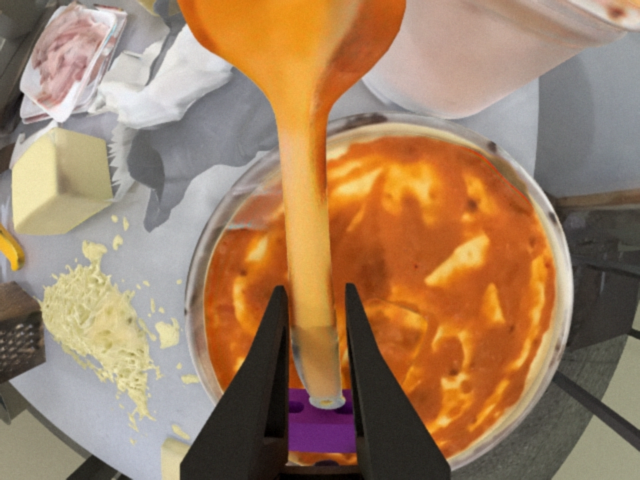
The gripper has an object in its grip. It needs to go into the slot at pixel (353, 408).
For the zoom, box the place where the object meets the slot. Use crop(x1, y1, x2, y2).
crop(270, 300, 440, 470)
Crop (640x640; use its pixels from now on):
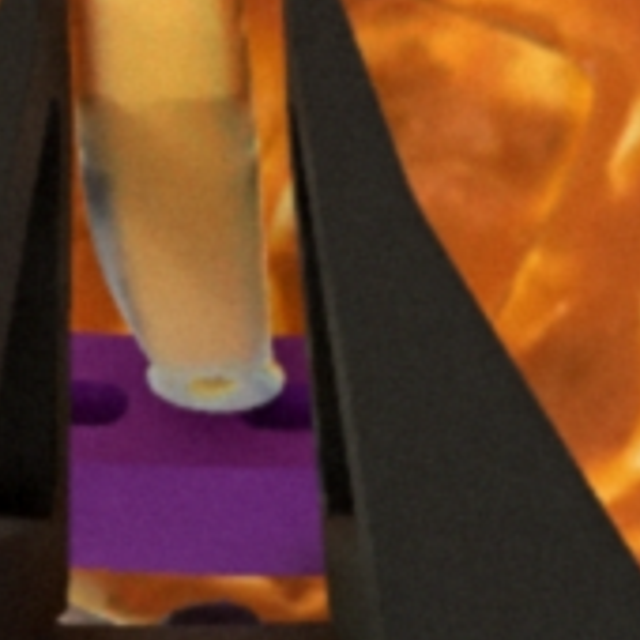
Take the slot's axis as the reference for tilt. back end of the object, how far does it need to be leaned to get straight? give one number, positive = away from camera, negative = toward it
+9°
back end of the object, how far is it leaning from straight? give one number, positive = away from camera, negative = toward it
-9°
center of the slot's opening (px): (314, 407)
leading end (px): (220, 404)
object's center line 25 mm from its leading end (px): (209, 339)
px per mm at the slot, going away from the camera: 4.7
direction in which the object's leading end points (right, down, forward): [0.09, 0.84, 0.54]
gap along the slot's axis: 2.8 mm
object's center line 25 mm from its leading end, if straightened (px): (210, 319)
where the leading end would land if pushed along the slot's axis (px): (221, 412)
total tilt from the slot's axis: 9°
